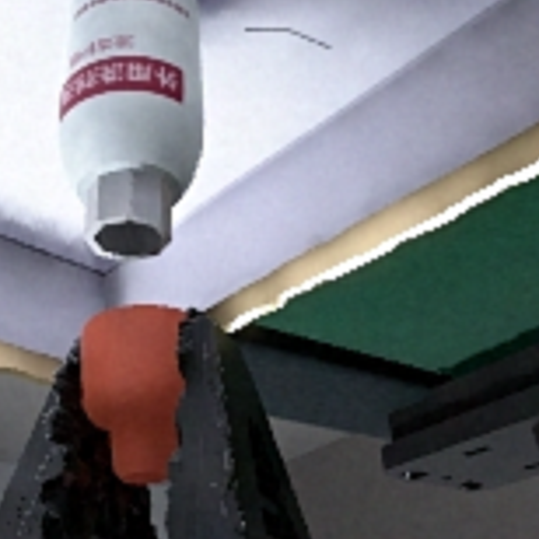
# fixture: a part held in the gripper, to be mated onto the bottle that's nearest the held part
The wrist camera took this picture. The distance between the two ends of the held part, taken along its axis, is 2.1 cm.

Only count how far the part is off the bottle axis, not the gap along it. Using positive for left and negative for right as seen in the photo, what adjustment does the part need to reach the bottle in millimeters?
+2 mm

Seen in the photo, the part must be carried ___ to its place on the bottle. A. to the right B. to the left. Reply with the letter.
B

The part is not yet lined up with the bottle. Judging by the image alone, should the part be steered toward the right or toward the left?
Toward the left

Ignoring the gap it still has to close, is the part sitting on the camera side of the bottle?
No

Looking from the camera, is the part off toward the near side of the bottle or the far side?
Far side

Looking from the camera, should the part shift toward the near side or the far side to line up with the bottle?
Near side
